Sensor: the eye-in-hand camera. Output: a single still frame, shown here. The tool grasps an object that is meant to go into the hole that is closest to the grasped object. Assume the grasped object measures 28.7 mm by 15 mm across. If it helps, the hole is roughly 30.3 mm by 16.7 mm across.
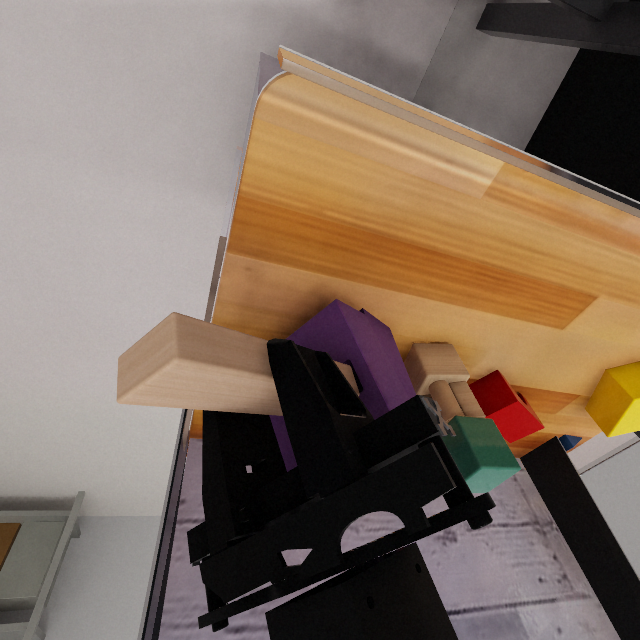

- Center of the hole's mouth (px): (331, 390)
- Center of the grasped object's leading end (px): (331, 392)
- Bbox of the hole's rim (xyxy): [303, 358, 364, 421]
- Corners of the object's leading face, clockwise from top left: (304, 389), (351, 364), (361, 395), (311, 418)
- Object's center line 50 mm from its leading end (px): (251, 377)
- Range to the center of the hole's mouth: 16.4 cm
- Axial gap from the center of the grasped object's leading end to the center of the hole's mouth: 1 mm
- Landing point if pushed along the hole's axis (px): (331, 392)
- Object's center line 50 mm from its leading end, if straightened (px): (251, 378)
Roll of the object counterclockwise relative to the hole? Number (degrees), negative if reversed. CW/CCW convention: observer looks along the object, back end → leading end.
-7
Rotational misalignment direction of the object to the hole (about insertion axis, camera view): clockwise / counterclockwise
clockwise
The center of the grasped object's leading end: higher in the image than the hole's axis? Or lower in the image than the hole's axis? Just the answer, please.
Lower
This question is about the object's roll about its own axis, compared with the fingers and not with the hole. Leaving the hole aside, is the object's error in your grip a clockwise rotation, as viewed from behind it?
Yes
